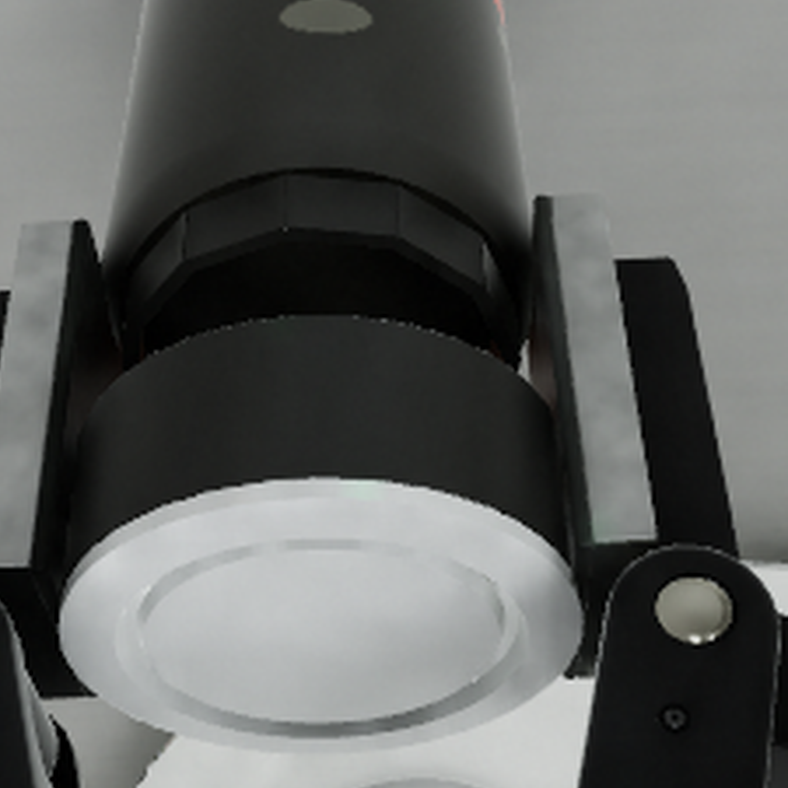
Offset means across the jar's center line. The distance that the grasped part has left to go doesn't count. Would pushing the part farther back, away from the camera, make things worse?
Yes
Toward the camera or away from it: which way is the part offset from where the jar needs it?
Away
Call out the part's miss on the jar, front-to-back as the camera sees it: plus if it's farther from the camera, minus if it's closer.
+1.8 mm
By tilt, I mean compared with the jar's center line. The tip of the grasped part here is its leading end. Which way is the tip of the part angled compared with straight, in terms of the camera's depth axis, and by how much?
Toward the camera, 7°
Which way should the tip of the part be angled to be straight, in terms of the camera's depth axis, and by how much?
Away from the camera, 7°
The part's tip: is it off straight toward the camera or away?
Toward, by 7°.
